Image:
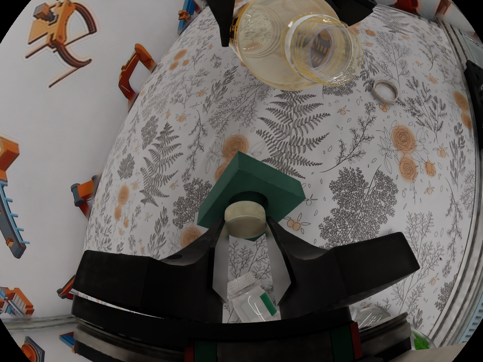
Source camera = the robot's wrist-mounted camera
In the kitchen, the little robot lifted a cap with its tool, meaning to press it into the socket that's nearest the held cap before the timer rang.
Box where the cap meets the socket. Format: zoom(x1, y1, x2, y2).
zoom(210, 160, 310, 260)
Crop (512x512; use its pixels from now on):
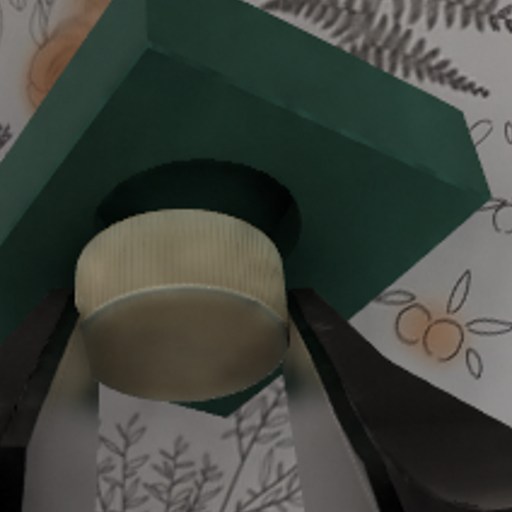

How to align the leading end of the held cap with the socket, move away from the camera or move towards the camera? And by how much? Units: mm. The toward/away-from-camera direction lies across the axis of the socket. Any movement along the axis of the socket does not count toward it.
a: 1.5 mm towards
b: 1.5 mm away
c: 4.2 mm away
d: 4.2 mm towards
d

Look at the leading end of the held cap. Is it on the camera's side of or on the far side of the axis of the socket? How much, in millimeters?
far side, 4.2 mm

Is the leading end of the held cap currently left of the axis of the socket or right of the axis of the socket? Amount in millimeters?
left, 2.9 mm

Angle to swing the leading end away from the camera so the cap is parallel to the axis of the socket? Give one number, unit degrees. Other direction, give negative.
0
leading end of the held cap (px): (179, 275)
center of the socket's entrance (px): (196, 233)
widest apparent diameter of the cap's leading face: 206 px
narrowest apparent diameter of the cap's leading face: 124 px
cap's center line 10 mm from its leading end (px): (181, 331)
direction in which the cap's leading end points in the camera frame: [-0.01, -0.68, 0.73]

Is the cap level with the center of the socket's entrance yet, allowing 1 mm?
no
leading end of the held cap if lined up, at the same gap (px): (198, 256)
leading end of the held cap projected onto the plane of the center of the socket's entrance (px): (178, 252)
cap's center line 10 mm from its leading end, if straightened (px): (182, 331)
